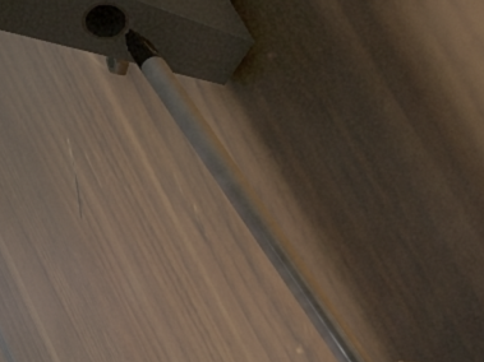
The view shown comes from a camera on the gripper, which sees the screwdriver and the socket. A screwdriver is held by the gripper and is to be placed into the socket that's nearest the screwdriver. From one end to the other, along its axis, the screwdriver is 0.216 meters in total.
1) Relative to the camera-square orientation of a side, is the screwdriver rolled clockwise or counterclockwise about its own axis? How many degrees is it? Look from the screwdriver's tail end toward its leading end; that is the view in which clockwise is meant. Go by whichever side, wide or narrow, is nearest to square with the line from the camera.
counterclockwise, 24°
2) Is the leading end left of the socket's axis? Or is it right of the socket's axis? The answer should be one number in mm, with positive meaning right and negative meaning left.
3.8
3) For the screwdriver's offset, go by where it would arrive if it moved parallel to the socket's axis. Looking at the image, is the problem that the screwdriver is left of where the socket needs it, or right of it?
It's right of it.
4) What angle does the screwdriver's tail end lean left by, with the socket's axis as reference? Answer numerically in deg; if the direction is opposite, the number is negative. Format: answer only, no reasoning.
-4
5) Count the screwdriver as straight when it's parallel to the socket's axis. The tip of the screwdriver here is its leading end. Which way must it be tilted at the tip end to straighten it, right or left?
right
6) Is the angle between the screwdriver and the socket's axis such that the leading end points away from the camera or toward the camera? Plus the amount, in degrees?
0°
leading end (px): x=130, y=33
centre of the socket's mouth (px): x=106, y=21
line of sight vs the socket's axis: 45°
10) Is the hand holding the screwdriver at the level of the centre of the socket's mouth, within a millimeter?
no
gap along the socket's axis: 5.8 mm
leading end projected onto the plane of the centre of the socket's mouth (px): x=120, y=15
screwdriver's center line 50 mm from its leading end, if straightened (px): x=226, y=201
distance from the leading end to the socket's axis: 3.8 mm
